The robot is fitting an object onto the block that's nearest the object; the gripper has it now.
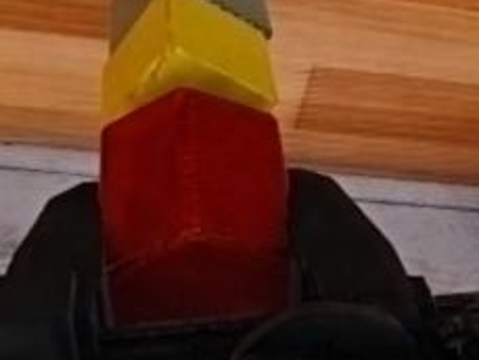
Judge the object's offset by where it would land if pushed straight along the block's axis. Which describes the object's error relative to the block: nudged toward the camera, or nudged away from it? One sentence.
It's nudged away from the camera.
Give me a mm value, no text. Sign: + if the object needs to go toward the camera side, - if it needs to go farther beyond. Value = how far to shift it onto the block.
5.9
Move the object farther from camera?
No
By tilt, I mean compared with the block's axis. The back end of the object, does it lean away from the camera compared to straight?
Yes
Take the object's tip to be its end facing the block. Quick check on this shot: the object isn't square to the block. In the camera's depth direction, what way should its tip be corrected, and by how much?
Away from the camera, 5°
